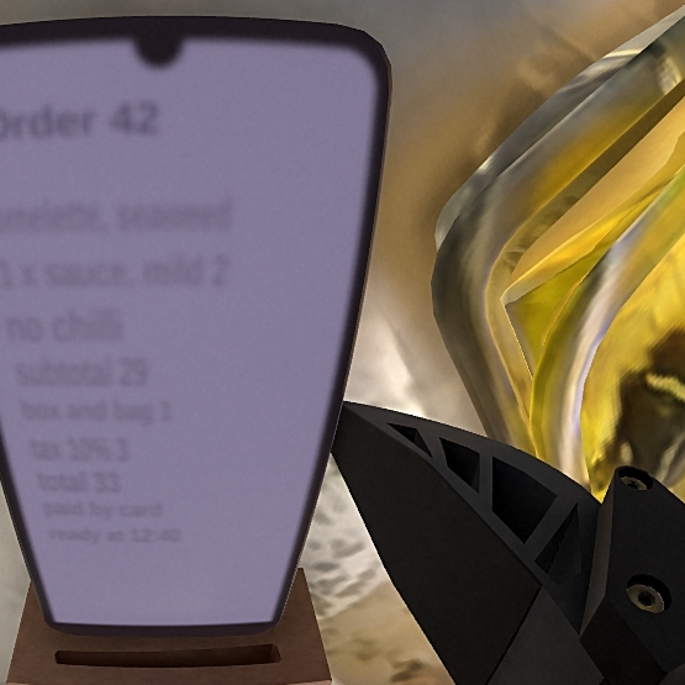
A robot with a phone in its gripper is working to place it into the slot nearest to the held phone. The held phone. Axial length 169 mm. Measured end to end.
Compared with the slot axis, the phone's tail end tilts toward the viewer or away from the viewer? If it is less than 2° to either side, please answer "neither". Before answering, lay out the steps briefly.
Leading end at (162, 631)
50 mm back along its center line: (161, 543)
If it were straight, that would be at (161, 522)
The difference has a component of 19.5 px toward the viewer
At about 2.57 px/mm, that's 19.5 / 2.57 = 7.6 mm
Its tail end leans asin(7.6 / 50) = 9° that way, so its leading end points away from the viewer
=> Toward

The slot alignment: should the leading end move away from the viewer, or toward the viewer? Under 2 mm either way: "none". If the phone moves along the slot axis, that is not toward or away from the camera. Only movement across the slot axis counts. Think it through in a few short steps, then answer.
Leading end at (162, 631), slot at (167, 657)
Gap along the axis ≈ 12.3 mm
Pushed straight in, it lands at (162, 651)
Its miss has a component of 6.2 px away from the viewer
Scale that way ≈ 2.33 px/mm
Offset = 6.2 / 2.33 = 2.7 mm
=> Toward
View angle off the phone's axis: 27°
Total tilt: 9°
